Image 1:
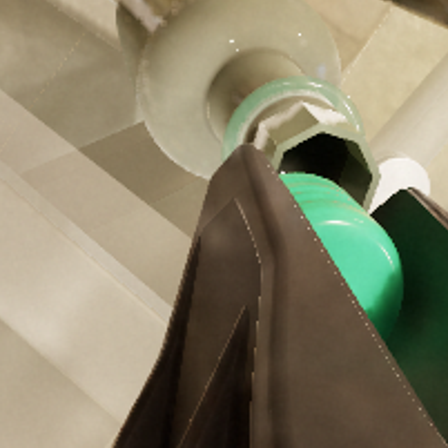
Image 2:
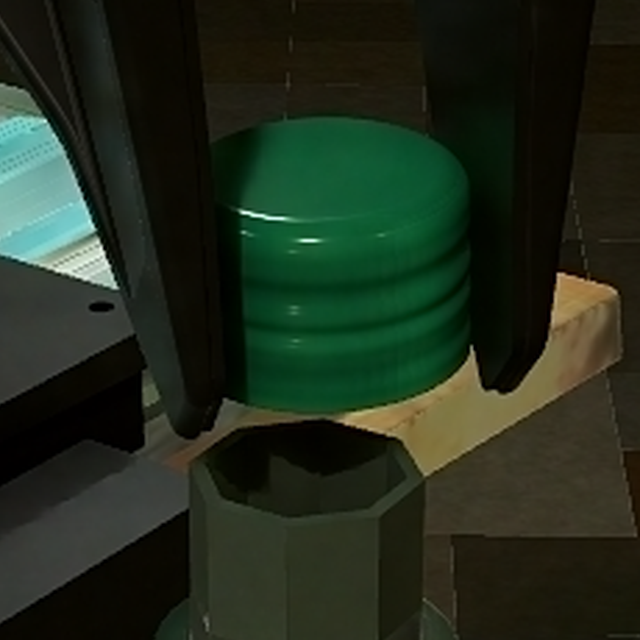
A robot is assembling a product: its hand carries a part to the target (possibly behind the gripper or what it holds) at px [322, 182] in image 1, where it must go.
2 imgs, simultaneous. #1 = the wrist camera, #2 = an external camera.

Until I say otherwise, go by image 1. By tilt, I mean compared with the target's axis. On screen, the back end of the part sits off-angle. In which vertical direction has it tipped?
Up

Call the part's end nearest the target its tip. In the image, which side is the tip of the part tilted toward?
Left

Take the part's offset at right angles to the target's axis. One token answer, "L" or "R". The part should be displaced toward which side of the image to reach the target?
R

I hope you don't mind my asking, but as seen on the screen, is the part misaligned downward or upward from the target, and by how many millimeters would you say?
Downward, 8.1 mm
